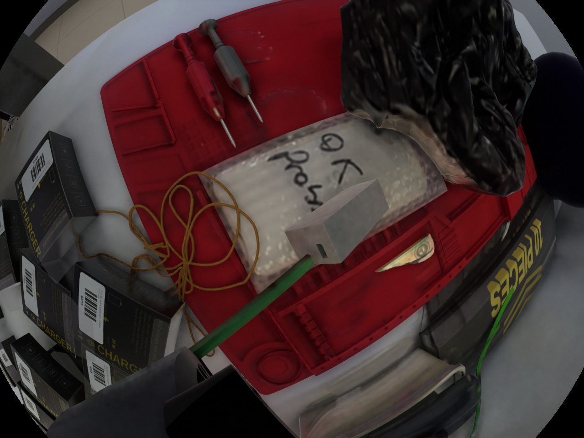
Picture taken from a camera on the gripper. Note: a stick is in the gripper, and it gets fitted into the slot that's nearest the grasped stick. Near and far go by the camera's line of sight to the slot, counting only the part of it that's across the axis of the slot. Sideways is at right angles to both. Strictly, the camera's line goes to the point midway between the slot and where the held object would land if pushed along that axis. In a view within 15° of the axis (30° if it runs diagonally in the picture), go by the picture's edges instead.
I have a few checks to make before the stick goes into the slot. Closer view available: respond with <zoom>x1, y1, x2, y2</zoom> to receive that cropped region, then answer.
<zoom>260, 210, 360, 310</zoom>
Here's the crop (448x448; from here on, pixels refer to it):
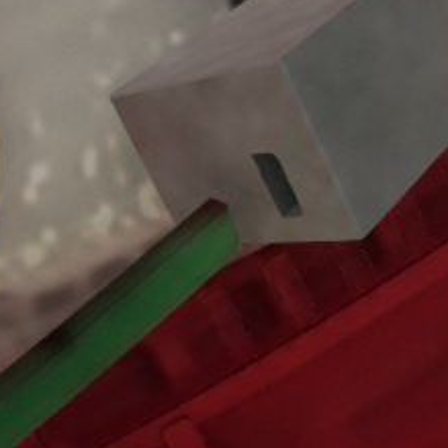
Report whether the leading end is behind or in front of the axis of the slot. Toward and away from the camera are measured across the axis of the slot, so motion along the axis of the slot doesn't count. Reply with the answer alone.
Behind
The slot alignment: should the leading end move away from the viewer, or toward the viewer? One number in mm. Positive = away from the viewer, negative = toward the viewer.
-6.0
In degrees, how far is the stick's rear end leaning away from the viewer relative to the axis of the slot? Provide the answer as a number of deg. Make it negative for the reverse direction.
-1
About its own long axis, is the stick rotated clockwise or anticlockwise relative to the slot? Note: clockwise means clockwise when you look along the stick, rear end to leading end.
Clockwise
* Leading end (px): (233, 222)
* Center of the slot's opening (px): (278, 185)
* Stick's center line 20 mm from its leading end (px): (102, 335)
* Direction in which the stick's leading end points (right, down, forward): [0.65, -0.42, 0.63]
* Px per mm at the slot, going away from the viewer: 6.2
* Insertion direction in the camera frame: [0.66, -0.44, 0.61]
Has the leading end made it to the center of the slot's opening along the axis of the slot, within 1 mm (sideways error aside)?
No
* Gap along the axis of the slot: 2.9 mm
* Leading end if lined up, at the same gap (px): (261, 200)
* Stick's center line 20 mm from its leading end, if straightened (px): (101, 337)
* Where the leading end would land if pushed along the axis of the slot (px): (250, 207)
